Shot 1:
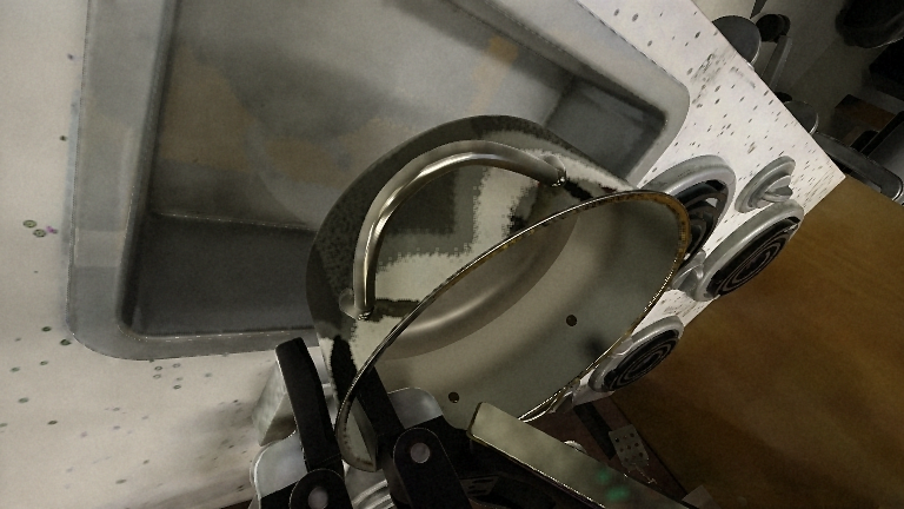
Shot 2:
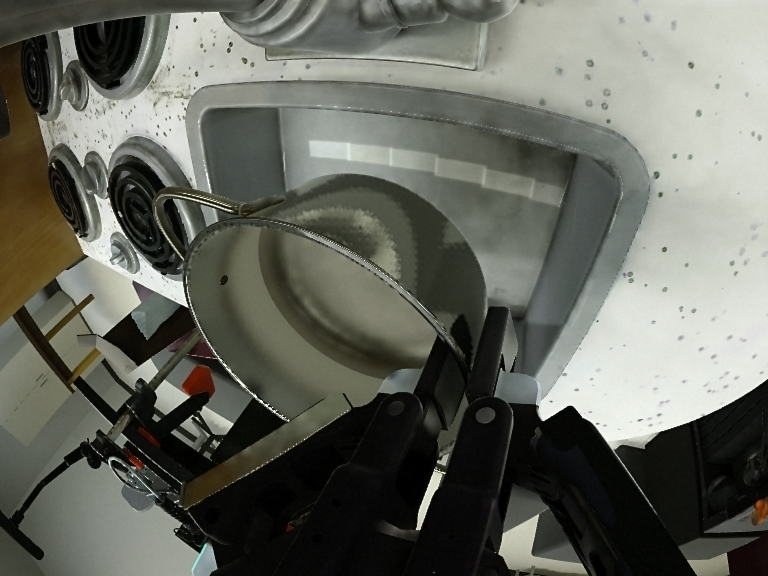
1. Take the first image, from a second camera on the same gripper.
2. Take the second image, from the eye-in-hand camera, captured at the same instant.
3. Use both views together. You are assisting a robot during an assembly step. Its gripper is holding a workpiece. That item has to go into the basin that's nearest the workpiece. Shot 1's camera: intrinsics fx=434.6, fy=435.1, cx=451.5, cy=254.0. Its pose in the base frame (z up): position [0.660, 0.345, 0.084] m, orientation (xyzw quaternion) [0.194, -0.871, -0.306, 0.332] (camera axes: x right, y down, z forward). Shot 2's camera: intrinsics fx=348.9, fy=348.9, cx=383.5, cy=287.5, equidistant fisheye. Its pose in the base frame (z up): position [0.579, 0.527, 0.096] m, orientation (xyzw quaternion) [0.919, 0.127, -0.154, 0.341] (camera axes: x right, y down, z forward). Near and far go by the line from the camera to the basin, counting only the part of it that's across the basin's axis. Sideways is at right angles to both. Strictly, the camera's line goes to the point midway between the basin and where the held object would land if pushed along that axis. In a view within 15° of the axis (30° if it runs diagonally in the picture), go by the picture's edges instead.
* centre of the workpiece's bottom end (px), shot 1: (442, 237)
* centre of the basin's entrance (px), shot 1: (446, 209)
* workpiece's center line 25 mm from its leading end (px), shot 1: (473, 279)
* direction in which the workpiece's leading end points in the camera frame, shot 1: [-0.48, -0.65, 0.59]
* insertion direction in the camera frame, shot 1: [-0.46, -0.66, 0.59]
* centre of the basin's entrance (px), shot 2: (365, 258)
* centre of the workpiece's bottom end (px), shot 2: (371, 279)
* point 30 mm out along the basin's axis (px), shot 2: (340, 291)
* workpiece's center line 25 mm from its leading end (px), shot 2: (348, 312)
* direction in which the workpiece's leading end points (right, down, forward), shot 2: [0.38, -0.59, 0.71]
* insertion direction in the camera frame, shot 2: [0.37, -0.59, 0.72]
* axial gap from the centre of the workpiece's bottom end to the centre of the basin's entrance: 18.5 mm
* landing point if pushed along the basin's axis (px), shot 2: (385, 260)
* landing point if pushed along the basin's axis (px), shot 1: (424, 210)
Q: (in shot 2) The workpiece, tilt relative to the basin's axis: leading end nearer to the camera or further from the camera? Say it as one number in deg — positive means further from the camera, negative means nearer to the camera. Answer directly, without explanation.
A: -1
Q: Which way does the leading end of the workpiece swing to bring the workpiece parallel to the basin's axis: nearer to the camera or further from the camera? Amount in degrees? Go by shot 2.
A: 1 degree further
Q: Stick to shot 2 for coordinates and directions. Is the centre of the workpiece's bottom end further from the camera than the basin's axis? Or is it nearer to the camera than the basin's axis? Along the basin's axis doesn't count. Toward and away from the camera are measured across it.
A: nearer
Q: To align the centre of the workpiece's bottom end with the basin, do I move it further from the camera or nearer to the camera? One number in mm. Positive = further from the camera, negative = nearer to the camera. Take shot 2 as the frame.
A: 7.7
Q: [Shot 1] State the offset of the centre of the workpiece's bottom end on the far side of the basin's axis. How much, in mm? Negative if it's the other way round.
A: -8.2
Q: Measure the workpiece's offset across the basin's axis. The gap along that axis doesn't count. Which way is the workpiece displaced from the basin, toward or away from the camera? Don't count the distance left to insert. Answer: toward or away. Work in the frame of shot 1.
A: toward
